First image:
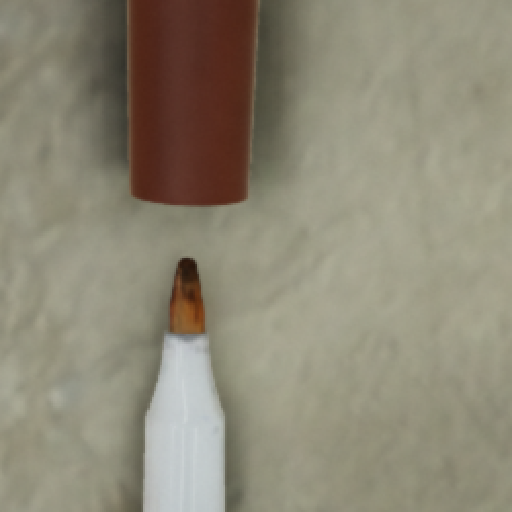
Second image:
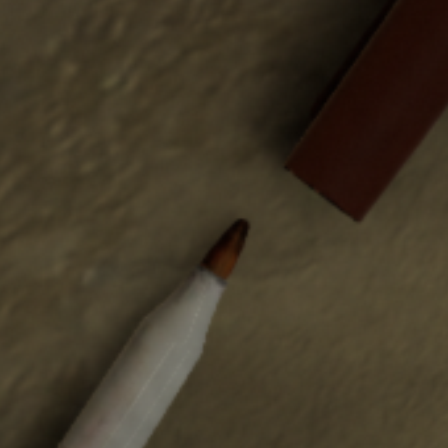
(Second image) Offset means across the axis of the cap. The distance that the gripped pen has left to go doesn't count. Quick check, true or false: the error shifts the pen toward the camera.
False
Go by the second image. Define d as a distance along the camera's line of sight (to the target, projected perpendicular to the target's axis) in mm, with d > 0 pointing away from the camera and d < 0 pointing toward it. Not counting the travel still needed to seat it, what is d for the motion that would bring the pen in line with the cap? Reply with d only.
-5
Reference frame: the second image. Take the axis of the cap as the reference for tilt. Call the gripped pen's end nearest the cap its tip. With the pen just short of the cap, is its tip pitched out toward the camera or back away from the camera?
Back away from the camera
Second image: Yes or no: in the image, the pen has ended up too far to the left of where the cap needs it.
Yes
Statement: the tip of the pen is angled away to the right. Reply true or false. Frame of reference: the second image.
false
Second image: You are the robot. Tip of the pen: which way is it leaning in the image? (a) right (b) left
b
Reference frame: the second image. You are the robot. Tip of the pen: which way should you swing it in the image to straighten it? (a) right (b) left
a
